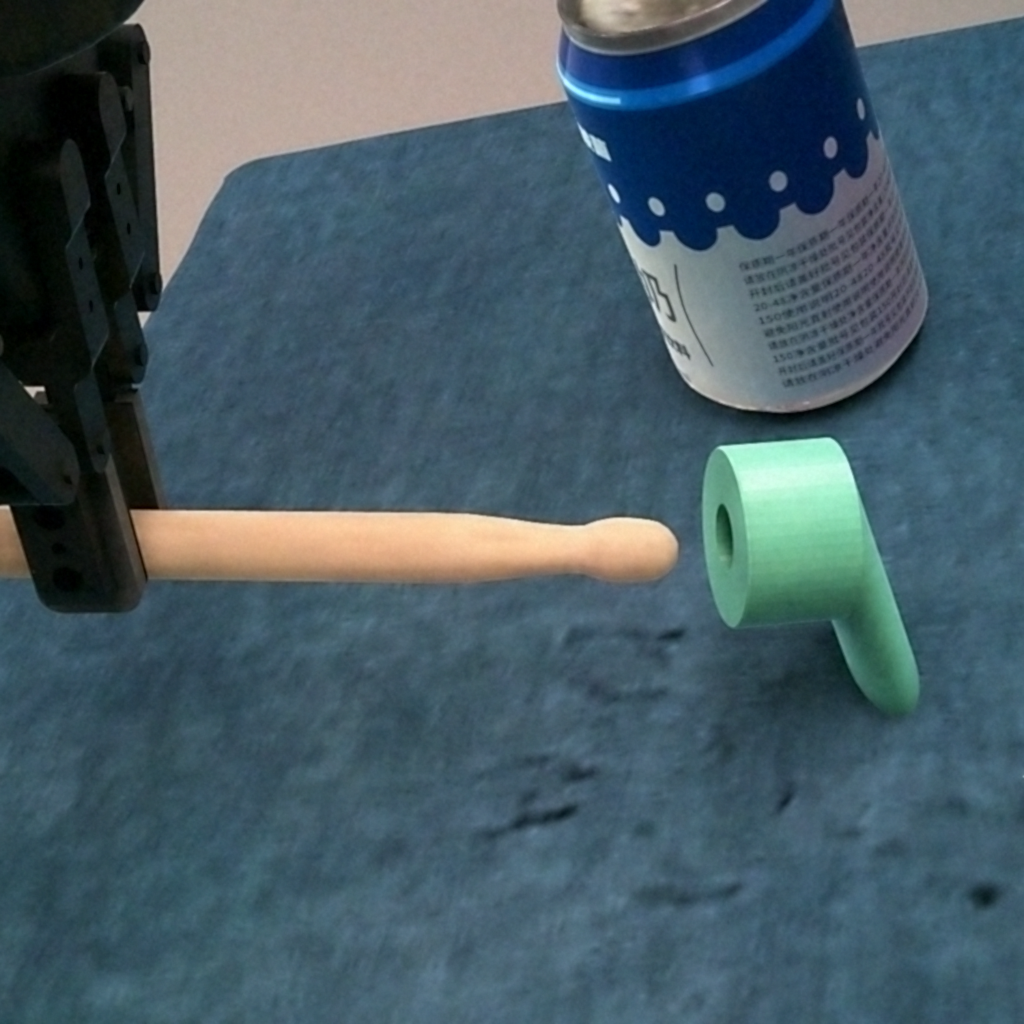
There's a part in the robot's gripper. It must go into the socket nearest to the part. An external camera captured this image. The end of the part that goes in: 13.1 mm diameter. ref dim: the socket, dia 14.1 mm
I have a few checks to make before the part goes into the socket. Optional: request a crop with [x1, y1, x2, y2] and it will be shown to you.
[420, 370, 750, 700]
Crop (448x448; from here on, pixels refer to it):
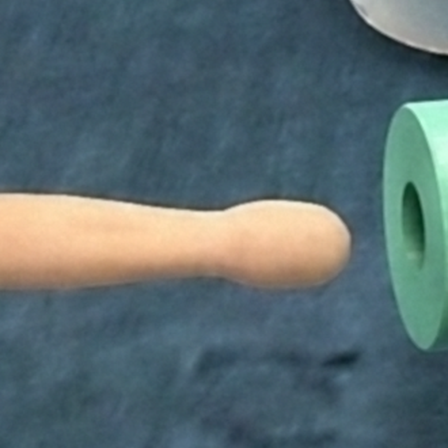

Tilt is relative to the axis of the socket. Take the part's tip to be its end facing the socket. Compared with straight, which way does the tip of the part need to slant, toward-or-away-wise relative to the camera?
Away from the camera

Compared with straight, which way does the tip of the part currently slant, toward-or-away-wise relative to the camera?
Toward the camera

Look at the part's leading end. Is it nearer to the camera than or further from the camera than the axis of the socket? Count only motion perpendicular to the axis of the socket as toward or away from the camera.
further

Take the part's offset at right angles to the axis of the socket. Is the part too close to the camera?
No.

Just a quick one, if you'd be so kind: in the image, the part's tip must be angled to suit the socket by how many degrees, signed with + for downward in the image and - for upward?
-6°

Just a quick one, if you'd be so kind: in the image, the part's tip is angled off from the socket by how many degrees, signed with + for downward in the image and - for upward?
+6°

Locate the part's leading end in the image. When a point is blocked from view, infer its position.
[349, 245]

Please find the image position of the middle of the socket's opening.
[413, 227]

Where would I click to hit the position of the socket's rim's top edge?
[409, 180]

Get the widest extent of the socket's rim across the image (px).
94

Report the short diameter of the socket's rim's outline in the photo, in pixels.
23

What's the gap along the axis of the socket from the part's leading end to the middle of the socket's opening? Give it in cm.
0.95 cm

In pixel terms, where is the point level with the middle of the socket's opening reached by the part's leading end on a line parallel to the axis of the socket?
[411, 240]
